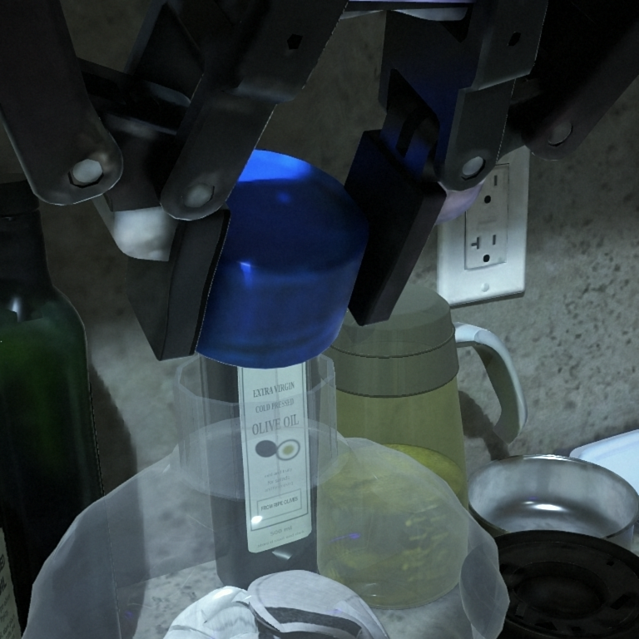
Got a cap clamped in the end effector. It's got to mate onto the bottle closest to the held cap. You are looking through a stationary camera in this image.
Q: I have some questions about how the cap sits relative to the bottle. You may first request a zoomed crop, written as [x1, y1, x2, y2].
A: [120, 110, 500, 490]
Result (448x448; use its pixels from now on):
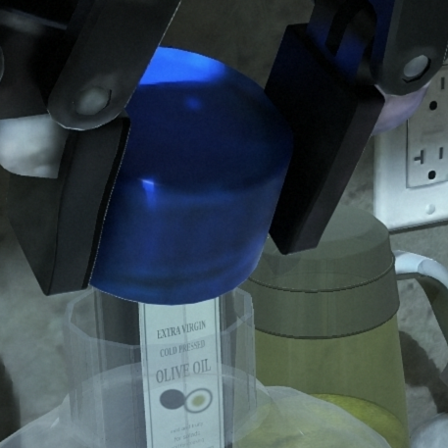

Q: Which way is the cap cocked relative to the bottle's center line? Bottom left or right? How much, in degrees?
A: 12° left

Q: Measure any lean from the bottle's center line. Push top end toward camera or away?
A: away

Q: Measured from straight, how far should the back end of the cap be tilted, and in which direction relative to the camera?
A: 23°, away from the camera
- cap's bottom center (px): [150, 227]
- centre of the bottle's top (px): [158, 308]
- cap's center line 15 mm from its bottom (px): [164, 163]
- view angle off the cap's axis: 50°
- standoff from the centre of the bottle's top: 1.6 cm
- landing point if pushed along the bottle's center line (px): [155, 308]
